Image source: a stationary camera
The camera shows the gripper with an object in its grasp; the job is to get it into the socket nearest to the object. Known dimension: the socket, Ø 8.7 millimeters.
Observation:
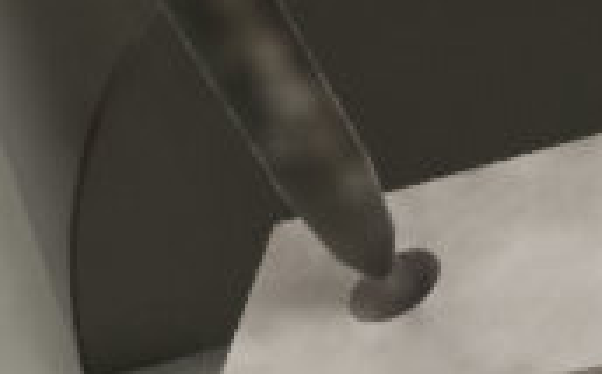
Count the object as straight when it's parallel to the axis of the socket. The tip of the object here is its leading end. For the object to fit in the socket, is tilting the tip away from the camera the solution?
Yes
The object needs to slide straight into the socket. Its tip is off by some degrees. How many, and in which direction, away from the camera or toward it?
3 degrees, toward the camera.
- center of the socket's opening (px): [394, 285]
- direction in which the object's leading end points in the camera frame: [0.50, 0.67, 0.55]
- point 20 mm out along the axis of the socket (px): [280, 108]
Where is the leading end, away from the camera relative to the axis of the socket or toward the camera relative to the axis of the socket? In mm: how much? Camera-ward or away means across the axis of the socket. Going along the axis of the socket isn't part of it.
0.1 mm away
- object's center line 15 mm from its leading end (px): [301, 136]
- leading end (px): [385, 274]
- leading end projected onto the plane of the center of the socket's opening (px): [392, 285]
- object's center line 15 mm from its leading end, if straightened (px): [300, 143]
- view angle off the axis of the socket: 56°
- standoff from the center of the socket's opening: 1.4 mm
